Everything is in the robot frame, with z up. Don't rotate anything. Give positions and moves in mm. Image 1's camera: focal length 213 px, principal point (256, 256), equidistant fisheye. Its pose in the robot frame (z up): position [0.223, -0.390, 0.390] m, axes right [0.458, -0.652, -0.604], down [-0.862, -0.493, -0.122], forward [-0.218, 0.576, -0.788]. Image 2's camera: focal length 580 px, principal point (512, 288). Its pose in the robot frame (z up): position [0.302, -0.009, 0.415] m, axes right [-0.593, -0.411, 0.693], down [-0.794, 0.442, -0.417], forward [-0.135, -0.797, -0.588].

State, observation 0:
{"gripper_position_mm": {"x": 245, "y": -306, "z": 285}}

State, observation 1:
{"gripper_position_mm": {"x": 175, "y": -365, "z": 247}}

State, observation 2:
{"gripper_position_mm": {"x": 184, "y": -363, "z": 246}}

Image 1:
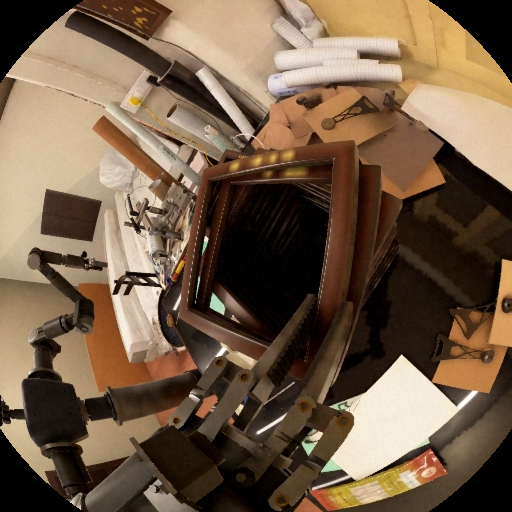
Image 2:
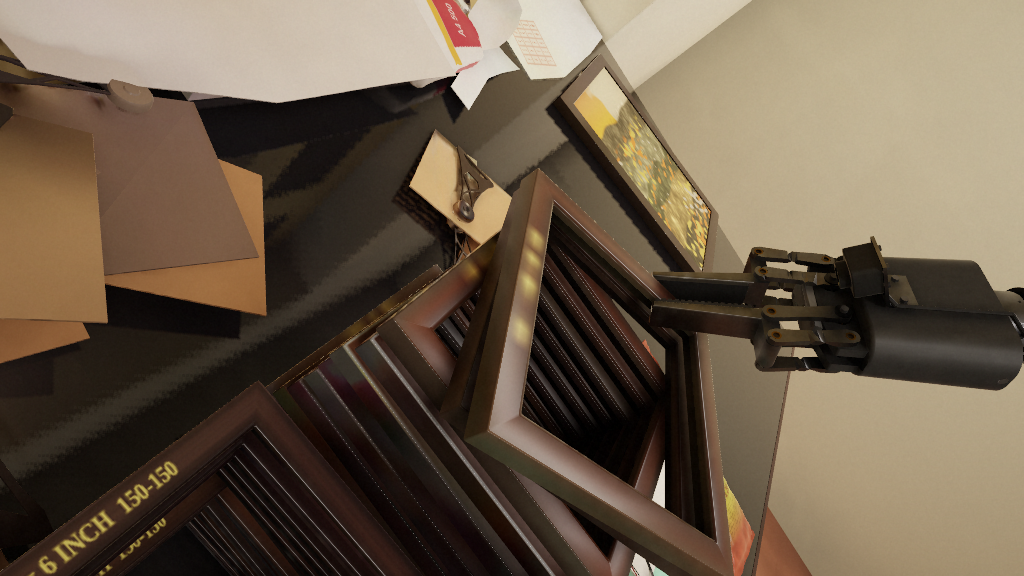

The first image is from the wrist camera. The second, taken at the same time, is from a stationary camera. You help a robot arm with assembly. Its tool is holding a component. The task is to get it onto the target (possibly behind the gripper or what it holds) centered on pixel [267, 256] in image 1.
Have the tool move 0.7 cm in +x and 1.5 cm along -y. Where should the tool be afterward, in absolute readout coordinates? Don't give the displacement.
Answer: {"x": 191, "y": -378, "z": 246}
